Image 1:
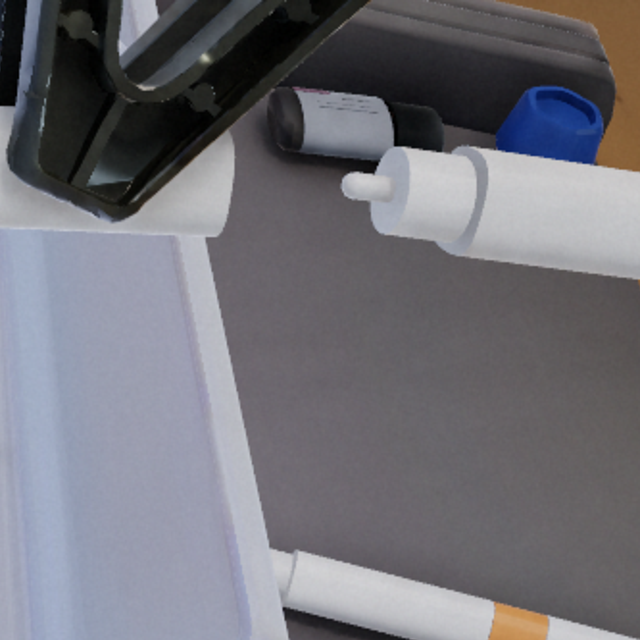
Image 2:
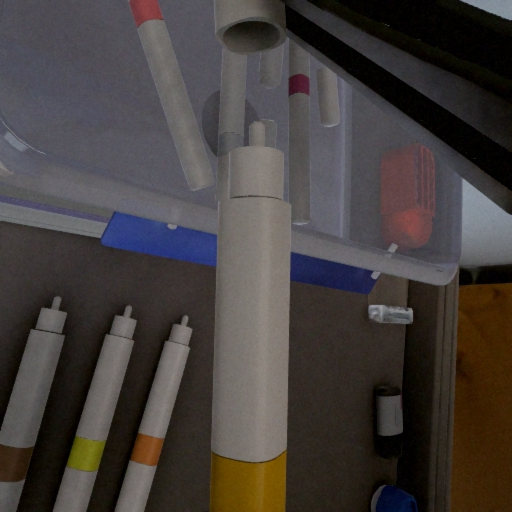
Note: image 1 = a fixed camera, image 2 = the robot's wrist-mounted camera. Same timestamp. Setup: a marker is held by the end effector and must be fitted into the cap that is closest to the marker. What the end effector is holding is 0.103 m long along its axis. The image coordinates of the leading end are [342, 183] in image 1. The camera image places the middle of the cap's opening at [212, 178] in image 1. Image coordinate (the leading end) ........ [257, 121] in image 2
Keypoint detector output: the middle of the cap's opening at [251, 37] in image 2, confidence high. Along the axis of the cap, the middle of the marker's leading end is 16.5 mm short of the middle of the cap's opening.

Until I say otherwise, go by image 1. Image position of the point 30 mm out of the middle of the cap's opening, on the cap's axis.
[442, 191]
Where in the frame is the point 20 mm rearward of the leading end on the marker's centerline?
[490, 204]
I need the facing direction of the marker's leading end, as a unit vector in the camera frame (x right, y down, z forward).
[-0.95, -0.05, -0.32]
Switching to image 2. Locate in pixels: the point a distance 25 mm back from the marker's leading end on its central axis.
[254, 253]
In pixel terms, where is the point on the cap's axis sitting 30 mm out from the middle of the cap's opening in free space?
[260, 192]
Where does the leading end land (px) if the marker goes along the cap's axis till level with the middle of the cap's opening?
[252, 36]
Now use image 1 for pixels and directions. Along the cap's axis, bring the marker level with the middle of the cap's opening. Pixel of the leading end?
[213, 176]
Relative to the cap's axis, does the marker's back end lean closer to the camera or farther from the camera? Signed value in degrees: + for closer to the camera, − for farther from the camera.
1
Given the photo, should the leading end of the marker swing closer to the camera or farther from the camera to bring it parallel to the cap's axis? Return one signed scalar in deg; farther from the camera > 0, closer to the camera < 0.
-1
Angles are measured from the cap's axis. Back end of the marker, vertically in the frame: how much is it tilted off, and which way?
4°, down
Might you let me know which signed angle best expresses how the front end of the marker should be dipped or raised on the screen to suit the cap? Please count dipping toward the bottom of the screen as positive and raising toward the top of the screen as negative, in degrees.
+4°
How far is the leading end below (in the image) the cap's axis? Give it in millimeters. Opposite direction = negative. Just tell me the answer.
-0.2
